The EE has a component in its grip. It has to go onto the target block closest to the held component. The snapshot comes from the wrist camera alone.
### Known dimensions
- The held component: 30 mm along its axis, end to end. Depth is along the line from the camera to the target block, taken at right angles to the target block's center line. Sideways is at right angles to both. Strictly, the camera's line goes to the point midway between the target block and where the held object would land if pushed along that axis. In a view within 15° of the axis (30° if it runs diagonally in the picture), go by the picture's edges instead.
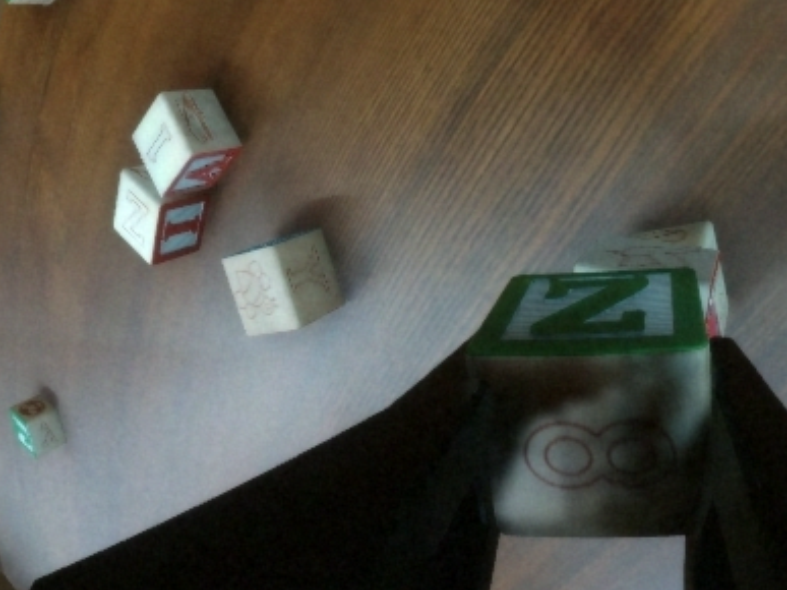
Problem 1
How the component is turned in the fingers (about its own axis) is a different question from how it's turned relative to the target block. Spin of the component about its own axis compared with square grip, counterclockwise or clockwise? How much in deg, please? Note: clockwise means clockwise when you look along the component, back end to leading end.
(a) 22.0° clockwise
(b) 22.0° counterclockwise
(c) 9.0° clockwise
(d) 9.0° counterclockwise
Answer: d
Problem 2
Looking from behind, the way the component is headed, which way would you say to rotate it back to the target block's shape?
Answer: Clockwise.
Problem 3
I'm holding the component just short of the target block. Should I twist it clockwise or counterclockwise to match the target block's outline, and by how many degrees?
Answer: Clockwise, 9.3 degrees.
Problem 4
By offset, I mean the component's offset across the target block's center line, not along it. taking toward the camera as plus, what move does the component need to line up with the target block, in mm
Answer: -10 mm
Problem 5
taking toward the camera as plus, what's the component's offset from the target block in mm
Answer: +10 mm
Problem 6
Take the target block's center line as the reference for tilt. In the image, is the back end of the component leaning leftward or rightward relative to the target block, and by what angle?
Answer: Rightward, 9.2°
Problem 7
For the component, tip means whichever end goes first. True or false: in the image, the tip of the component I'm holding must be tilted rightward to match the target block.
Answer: True
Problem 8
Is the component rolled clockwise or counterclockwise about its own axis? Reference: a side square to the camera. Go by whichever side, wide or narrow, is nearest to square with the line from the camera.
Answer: counterclockwise
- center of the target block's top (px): (634, 337)
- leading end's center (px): (609, 353)
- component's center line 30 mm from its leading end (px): (593, 453)
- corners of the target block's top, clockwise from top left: (571, 263), (712, 285), (694, 405), (562, 382)
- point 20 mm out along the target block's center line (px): (614, 376)
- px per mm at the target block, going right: 4.5
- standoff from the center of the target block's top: 32 mm
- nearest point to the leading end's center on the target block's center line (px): (599, 404)
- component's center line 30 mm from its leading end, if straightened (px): (555, 444)
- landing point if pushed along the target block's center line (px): (642, 293)
